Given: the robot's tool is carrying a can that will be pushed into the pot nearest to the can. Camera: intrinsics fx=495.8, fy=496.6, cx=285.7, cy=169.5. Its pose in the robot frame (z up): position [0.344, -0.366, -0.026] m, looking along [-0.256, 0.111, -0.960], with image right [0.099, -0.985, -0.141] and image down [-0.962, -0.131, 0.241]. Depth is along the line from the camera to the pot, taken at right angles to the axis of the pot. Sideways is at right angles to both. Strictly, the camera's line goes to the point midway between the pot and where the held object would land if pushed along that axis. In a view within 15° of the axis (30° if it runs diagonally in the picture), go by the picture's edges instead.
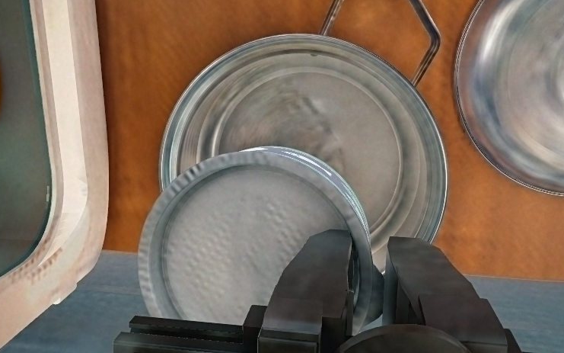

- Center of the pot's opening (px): [297, 184]
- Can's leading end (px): [272, 243]
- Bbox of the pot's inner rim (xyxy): [162, 41, 442, 311]
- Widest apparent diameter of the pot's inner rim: 282 px
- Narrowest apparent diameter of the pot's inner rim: 268 px
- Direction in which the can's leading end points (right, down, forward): [0.16, -0.12, 0.98]
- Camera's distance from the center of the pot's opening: 17.3 cm
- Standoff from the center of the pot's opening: 12.2 mm
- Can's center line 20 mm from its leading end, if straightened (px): [261, 269]
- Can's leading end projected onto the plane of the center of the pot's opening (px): [278, 230]
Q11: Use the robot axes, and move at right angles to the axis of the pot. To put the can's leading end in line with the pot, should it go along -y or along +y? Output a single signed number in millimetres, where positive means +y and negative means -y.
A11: -5.0
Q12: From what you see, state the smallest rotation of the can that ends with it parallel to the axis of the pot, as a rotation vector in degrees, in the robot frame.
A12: [2, -7, 0]
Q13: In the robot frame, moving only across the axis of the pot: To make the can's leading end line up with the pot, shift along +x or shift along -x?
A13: +x
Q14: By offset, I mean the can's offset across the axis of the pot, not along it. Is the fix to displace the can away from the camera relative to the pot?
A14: No
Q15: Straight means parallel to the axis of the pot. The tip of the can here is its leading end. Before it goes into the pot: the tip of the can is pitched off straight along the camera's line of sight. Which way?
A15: Away from the lens
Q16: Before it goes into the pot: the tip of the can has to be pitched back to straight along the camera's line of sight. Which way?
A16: Toward the lens
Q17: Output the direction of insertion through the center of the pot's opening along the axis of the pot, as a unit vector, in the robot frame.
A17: [0.00, 0.00, -1.00]
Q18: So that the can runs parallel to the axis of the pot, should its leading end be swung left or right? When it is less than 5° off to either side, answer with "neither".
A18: neither
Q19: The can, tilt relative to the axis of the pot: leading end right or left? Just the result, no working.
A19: Right
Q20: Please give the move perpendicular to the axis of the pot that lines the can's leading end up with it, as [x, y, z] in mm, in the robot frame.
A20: [17.7, -5.0, 0.0]
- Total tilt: 7°
